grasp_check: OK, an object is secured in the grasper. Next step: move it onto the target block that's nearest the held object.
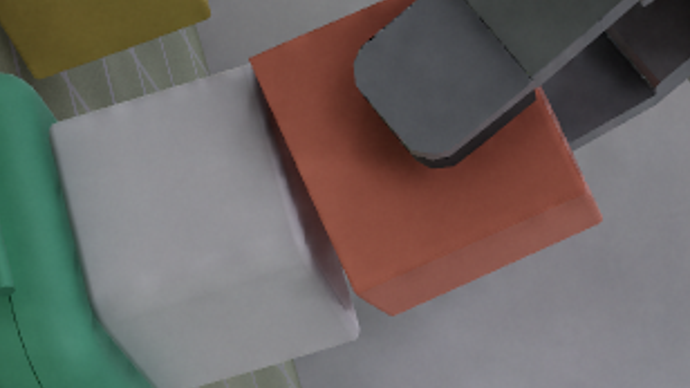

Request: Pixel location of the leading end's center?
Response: (319, 193)
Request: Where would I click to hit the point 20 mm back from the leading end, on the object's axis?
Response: (450, 131)
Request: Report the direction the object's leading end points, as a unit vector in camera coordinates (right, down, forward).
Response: [-0.90, 0.43, 0.00]
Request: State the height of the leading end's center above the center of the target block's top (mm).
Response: 2
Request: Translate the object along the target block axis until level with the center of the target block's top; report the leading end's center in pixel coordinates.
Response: (306, 197)
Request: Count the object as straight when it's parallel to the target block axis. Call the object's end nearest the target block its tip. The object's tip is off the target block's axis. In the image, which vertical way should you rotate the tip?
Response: Up
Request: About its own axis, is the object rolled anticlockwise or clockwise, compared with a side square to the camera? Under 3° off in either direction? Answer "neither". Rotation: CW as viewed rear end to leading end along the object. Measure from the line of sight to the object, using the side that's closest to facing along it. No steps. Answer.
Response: Clockwise
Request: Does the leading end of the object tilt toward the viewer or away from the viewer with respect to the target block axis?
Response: Toward
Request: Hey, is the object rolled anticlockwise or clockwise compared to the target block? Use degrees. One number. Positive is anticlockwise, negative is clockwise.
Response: 18
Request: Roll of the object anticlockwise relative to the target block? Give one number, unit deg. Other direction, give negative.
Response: 18
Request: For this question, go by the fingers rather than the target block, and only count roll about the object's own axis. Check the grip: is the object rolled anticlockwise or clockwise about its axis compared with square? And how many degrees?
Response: 0°
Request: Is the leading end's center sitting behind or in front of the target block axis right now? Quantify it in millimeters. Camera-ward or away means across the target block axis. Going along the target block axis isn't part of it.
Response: Hard to tell from this view: probably between 10 mm in front and 2 mm behind. A closer look or another angle would help.
